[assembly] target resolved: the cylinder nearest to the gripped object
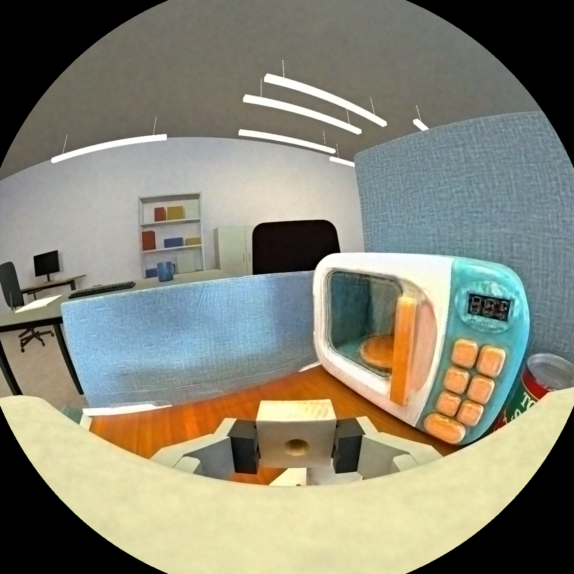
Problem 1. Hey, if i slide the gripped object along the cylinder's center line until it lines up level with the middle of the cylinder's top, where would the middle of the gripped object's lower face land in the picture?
(296, 470)

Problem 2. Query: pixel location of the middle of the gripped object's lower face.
(295, 457)

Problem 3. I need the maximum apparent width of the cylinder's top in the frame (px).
58 px

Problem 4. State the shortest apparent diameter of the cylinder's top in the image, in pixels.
45 px

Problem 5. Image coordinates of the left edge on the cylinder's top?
(306, 467)

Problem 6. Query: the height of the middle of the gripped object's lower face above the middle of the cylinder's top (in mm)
13.8 mm

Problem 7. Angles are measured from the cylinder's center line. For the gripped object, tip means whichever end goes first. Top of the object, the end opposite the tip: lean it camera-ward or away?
Camera-ward

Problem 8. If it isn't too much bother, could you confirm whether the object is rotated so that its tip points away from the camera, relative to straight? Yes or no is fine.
No

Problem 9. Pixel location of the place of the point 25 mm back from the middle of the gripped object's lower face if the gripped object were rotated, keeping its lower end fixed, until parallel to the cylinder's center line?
(294, 423)

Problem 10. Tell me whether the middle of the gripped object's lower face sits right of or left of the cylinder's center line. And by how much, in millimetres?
Left, 19.2 mm

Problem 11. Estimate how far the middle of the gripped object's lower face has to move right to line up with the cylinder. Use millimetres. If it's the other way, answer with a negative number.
19.2

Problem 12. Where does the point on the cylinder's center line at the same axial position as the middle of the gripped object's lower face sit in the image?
(338, 454)

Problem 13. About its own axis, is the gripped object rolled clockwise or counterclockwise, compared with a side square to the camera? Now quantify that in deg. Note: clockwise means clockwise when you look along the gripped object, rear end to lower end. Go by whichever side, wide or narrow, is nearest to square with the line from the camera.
Counterclockwise, 1 degree

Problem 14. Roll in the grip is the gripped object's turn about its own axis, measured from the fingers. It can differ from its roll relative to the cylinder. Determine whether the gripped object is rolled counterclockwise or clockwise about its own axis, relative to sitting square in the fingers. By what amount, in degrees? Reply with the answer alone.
Counterclockwise, 1 degree

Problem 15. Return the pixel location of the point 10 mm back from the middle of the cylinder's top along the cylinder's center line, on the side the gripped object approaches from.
(337, 458)

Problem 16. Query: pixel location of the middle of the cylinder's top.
(335, 467)

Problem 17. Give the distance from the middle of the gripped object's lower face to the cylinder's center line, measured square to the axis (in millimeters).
19.4 mm
